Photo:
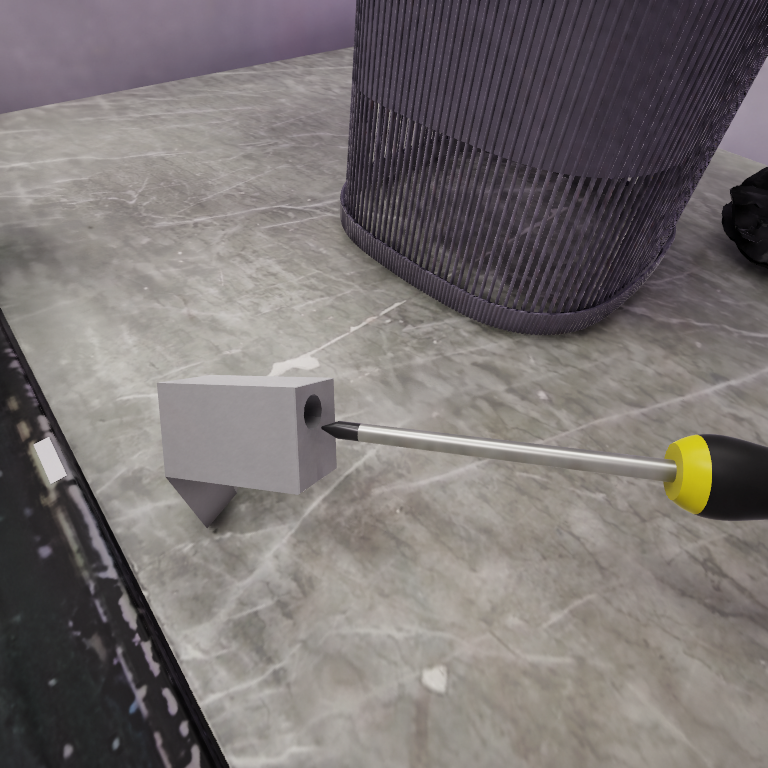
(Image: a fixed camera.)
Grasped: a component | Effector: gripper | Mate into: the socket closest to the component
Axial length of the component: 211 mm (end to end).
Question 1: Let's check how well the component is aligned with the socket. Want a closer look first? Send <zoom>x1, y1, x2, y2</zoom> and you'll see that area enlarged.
<zoom>300, 380, 400, 480</zoom>
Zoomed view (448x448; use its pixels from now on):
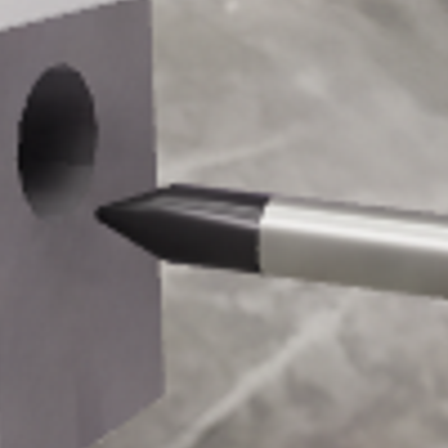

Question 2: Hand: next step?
Swing the component's rear end 3 degrees up in the image and 3 degrees towards the camera, pivoting on its leading end. Move the component 5.0 mm up in the image. Then push it straight in.

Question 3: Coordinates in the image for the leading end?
x=98, y=213

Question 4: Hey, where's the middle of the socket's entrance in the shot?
x=58, y=143

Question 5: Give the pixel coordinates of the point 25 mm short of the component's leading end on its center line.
x=418, y=252

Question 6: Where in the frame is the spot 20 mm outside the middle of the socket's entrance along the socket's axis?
x=304, y=157

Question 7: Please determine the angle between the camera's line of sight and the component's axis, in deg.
65 degrees

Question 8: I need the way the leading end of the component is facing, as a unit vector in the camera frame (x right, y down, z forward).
[-0.95, -0.08, 0.30]

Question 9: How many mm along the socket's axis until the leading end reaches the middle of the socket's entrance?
3.3 mm

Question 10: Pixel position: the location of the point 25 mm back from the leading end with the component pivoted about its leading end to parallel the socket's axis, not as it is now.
x=413, y=236

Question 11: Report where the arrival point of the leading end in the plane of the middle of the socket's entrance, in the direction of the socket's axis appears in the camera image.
x=59, y=211
